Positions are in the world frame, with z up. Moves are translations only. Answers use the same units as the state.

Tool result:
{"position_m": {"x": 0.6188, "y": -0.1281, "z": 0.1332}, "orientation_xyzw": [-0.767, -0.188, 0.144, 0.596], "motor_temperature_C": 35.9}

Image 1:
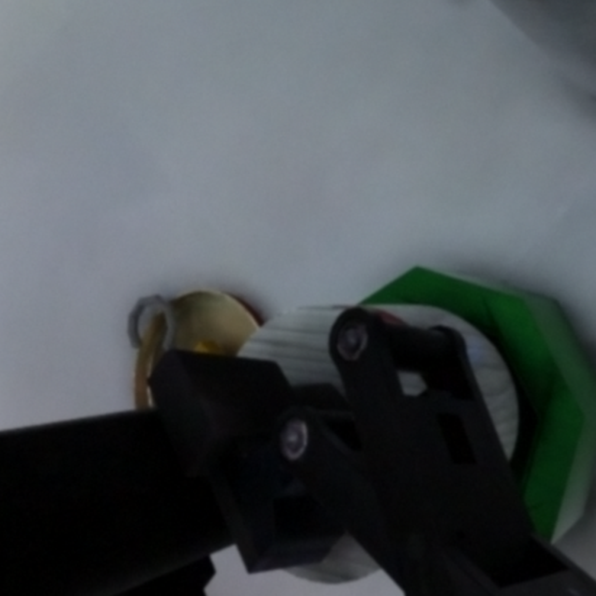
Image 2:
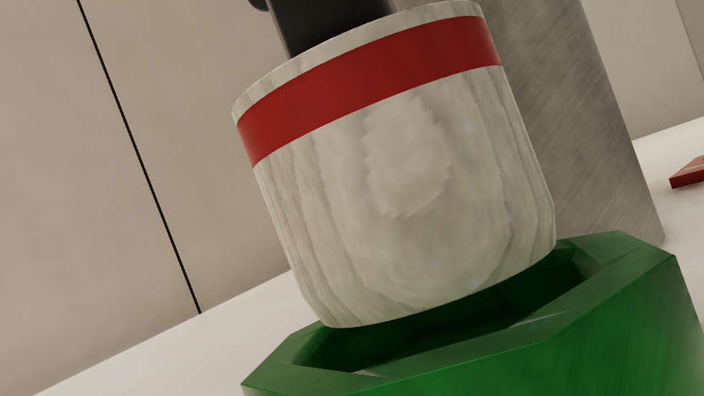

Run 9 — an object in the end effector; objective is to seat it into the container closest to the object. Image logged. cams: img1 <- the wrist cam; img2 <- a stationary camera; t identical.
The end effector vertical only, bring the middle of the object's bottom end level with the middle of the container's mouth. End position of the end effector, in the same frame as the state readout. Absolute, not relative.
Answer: {"x": 0.6188, "y": -0.1281, "z": 0.1295}
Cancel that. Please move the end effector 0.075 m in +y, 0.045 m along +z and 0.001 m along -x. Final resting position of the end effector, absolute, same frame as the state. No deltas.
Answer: {"x": 0.6178, "y": -0.0531, "z": 0.1782}
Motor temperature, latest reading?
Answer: 35.9 C
